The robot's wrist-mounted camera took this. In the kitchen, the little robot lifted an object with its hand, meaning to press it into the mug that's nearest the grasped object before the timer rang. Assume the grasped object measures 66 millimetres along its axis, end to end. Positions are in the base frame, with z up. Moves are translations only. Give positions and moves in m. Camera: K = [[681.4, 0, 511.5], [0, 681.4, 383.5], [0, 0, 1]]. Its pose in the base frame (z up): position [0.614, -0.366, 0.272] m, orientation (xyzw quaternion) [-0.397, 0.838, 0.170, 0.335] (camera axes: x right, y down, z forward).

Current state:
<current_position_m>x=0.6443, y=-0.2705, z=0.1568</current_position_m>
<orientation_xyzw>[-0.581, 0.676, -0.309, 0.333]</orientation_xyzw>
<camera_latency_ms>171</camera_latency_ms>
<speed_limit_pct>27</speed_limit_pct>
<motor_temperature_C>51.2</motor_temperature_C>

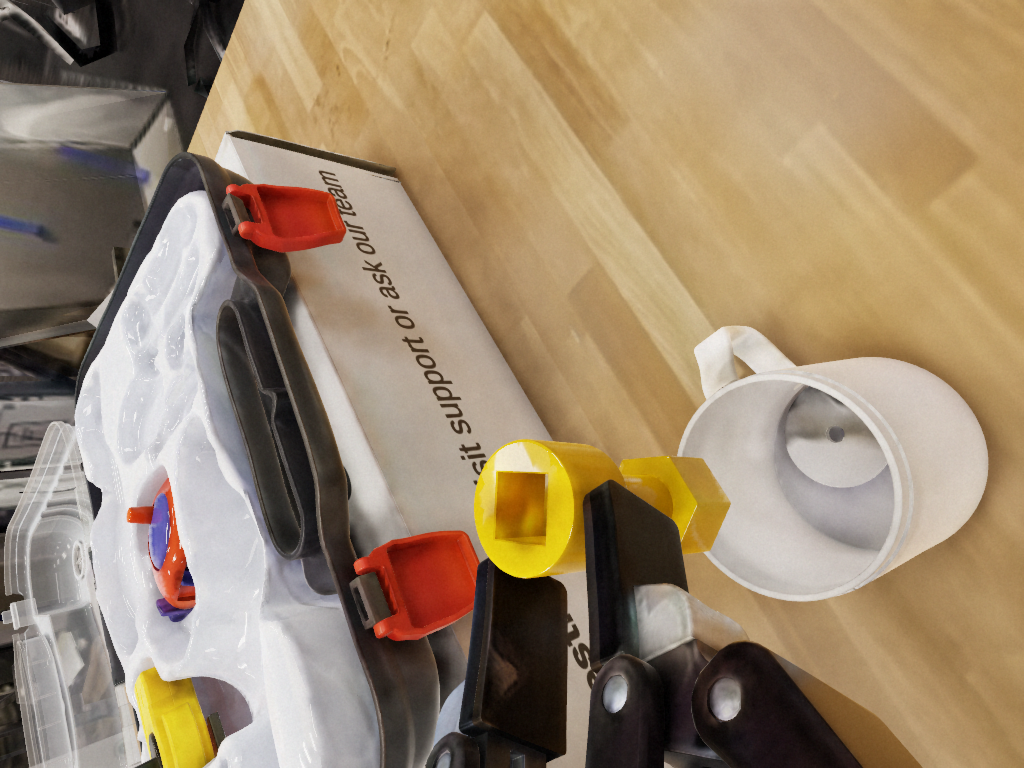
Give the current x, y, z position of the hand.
x=0.6443, y=-0.2705, z=0.1568
